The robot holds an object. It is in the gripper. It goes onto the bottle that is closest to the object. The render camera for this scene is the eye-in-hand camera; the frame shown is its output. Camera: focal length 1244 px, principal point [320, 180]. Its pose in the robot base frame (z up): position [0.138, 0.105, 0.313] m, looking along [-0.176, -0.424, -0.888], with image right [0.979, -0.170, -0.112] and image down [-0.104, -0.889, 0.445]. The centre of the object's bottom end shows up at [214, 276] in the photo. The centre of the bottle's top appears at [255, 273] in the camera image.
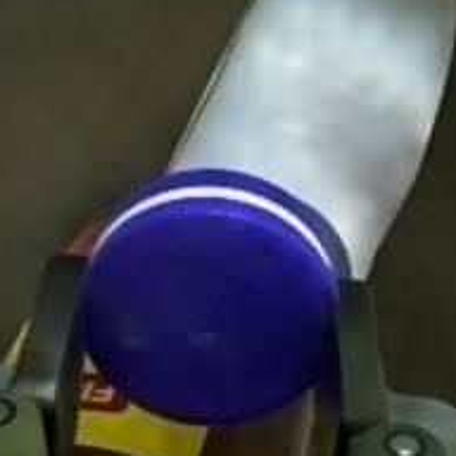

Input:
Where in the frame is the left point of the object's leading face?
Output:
[95, 244]

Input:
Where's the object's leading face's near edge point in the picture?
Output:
[248, 172]

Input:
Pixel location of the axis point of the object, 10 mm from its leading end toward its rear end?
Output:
[210, 309]

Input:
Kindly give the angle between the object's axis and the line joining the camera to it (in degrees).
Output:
32

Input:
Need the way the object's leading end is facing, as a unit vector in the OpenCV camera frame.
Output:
[-0.01, -0.46, 0.89]

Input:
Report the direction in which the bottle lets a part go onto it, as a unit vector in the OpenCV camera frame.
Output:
[0.11, -0.45, 0.89]

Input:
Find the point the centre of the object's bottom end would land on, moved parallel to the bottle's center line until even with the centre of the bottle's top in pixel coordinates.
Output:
[219, 262]

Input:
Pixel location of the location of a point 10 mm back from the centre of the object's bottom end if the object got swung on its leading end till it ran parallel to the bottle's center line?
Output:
[202, 308]

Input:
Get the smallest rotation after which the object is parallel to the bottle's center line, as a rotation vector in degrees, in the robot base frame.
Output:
[-2, -7, 0]

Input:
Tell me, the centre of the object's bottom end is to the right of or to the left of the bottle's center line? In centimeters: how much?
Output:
0.6 cm left

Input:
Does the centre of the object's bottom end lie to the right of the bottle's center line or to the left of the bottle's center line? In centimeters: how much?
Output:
0.6 cm left

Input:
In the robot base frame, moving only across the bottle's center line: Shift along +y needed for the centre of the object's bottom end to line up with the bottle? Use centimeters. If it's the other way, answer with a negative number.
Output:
-0.3

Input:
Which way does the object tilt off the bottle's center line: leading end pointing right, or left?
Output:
Left

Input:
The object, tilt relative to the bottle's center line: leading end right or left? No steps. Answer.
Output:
Left

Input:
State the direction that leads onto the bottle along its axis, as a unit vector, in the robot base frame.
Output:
[0.00, 0.00, -1.00]

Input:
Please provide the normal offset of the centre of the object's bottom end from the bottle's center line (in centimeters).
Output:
0.6
